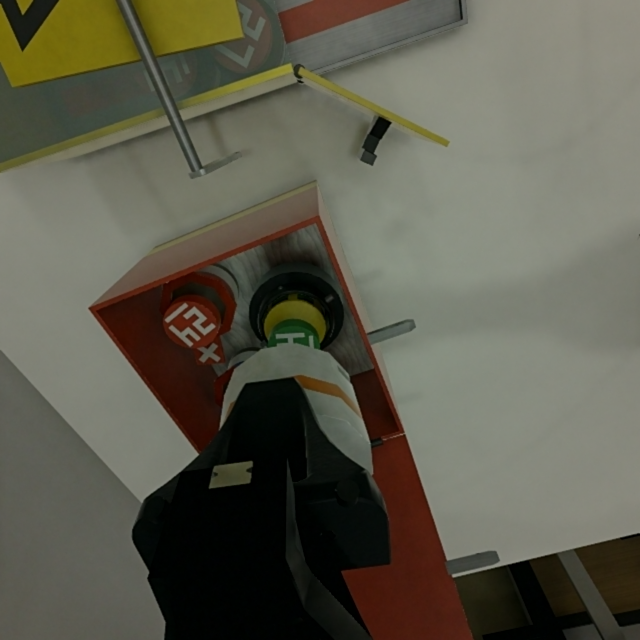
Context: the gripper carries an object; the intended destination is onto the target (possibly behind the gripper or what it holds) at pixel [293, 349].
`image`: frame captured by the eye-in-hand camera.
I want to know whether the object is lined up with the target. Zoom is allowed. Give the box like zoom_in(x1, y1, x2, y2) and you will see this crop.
zoom_in(170, 240, 380, 450)
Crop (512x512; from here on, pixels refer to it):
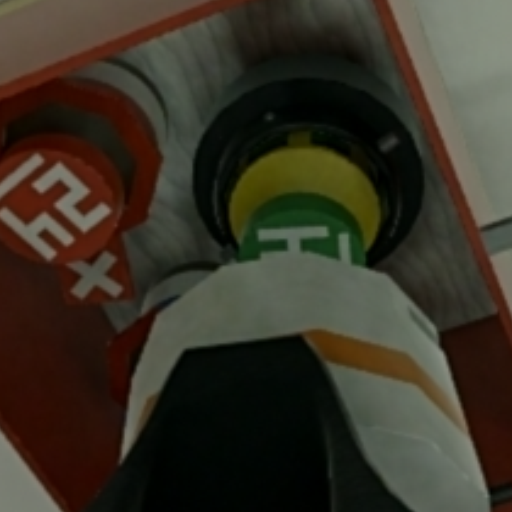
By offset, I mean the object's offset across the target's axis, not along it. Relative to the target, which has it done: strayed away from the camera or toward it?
toward
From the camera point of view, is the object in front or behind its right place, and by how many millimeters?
In front, 4.1 mm
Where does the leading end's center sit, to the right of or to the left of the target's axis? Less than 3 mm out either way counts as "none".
none
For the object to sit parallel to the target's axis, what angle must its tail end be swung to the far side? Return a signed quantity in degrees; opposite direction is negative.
1
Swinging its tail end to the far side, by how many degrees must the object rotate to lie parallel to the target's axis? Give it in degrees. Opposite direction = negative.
1
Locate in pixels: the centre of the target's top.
(301, 266)
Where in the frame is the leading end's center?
(291, 384)
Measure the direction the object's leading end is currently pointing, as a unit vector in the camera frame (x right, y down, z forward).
[-0.12, -0.46, 0.88]
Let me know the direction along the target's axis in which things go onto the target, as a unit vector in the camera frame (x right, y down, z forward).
[-0.02, -0.47, 0.88]
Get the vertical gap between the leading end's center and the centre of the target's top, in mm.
51.8 mm
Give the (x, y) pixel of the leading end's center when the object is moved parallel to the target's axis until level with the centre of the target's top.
(300, 252)
